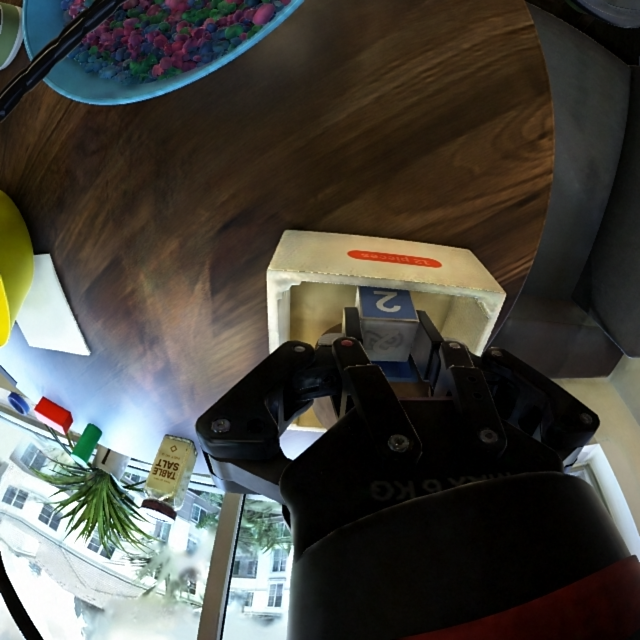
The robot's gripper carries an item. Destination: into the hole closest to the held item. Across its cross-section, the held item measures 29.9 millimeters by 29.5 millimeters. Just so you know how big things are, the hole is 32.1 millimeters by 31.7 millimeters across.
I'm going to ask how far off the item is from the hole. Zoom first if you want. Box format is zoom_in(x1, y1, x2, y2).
zoom_in(290, 260, 440, 410)
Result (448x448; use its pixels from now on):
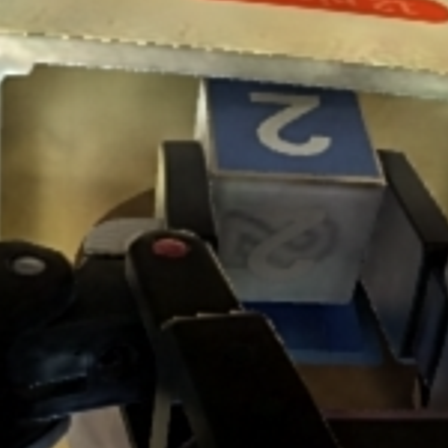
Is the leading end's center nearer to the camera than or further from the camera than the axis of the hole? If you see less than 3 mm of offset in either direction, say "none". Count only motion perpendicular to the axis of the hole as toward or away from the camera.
further
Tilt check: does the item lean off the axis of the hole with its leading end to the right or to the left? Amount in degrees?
right, 0.3 degrees
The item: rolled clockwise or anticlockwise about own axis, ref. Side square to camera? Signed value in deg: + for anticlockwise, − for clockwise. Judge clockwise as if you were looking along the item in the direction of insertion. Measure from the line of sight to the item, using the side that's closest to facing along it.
13.7
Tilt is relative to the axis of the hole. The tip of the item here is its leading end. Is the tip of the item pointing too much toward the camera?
No
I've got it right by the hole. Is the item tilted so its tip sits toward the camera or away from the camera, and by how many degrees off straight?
Tip away from the camera, 4.7°
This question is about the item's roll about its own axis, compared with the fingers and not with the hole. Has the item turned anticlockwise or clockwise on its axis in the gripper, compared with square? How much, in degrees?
clockwise, 0.5 degrees
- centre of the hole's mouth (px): (268, 287)
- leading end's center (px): (265, 248)
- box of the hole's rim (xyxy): [180, 229, 365, 352]
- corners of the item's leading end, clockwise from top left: (186, 194), (328, 201), (351, 307), (191, 301)
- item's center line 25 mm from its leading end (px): (286, 145)
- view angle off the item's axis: 47.3 degrees
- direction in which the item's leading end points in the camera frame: [-0.03, 0.77, 0.64]
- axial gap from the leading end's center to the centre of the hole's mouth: 2 mm
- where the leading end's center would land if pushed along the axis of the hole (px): (263, 254)
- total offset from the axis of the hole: 10 mm
